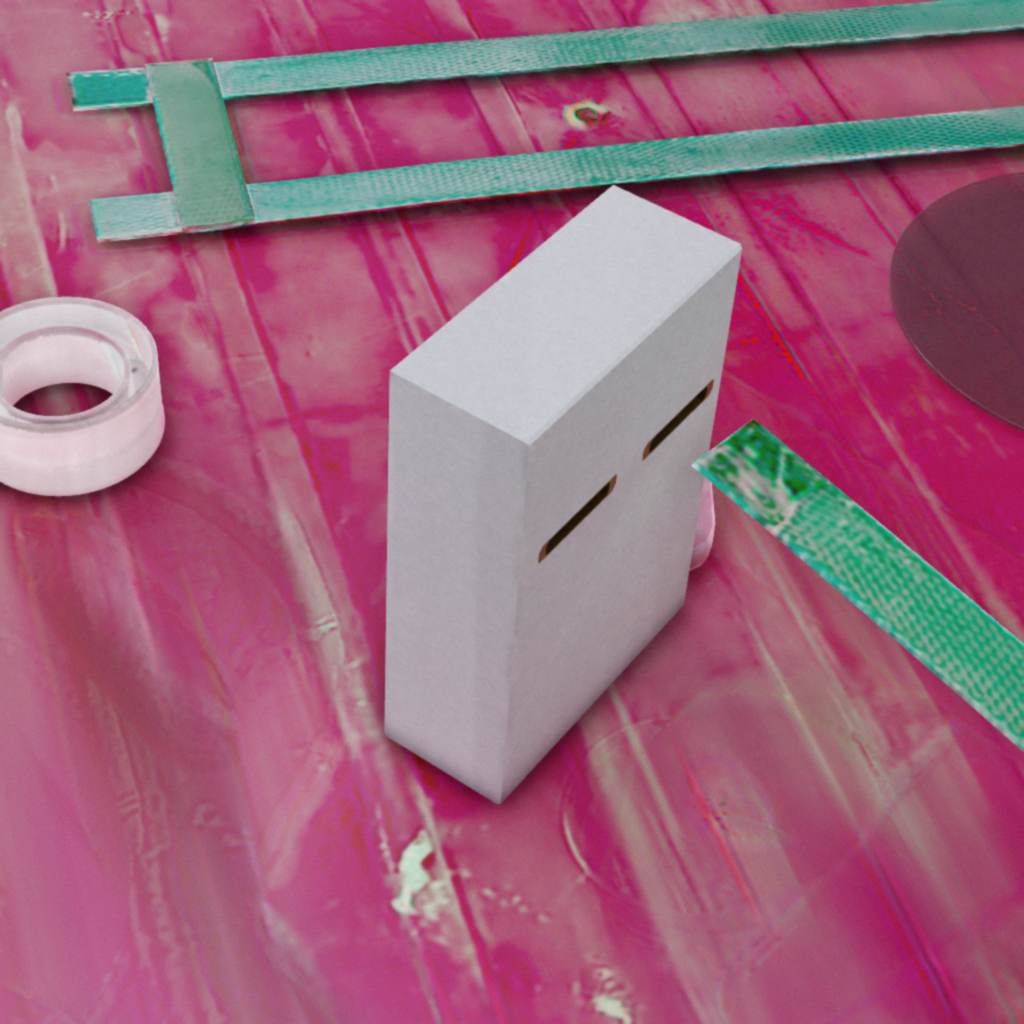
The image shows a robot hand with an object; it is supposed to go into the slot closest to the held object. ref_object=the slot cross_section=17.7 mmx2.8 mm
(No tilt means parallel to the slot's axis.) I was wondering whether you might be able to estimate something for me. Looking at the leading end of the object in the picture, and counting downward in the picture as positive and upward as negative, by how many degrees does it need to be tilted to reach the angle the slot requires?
+14°

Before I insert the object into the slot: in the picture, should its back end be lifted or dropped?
Lifted

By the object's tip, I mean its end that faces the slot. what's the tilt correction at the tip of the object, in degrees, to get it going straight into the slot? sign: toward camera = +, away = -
-2°

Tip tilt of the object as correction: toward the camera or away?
As correction, the tip should be tilted 2° away from the camera.
